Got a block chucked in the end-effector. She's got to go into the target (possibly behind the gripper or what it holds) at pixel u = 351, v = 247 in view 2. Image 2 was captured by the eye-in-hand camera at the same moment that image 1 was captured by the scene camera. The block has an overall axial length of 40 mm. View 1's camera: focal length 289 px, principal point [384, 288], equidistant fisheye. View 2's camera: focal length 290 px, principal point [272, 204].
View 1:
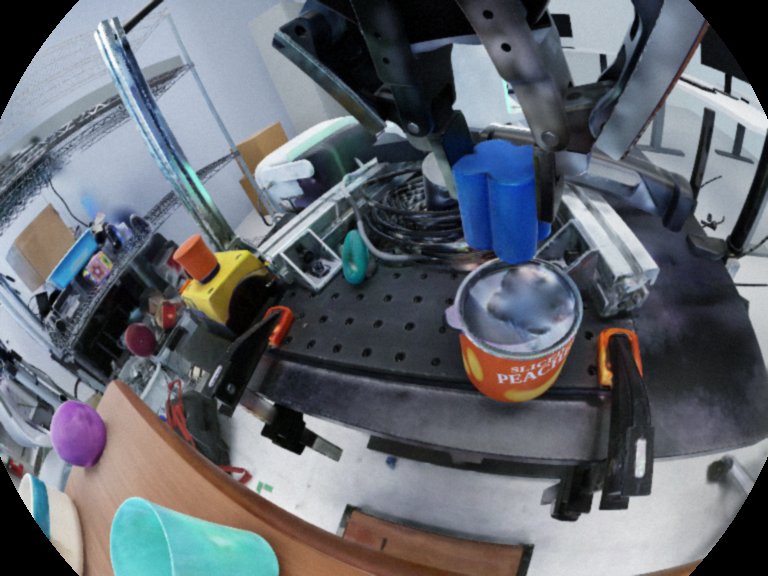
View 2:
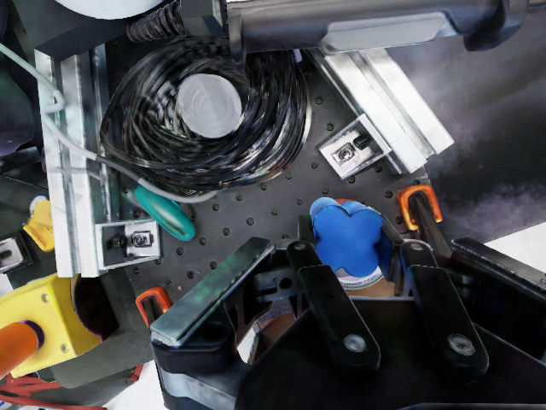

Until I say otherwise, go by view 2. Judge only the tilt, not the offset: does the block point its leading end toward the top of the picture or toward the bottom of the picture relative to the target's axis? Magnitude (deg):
2.0 degrees up
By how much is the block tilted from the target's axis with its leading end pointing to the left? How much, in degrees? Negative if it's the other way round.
0.2
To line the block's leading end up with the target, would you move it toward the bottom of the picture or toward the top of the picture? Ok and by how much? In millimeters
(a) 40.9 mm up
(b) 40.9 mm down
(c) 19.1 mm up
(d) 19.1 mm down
d
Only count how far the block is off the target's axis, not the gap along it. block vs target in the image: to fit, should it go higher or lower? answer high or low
low
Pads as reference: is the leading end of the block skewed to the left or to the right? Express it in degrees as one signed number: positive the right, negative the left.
1.0
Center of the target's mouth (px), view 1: [519, 300]
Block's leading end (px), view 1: [508, 232]
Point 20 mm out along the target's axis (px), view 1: [521, 270]
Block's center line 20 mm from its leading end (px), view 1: [506, 198]
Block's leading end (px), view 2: [336, 226]
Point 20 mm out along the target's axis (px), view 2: [356, 254]
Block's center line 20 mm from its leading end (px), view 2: [340, 233]
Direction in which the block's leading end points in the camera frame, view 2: [0.08, -0.13, 0.99]
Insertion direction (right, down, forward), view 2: [0.08, -0.10, 0.99]
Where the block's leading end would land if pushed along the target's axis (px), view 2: [331, 221]
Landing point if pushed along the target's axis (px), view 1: [508, 266]
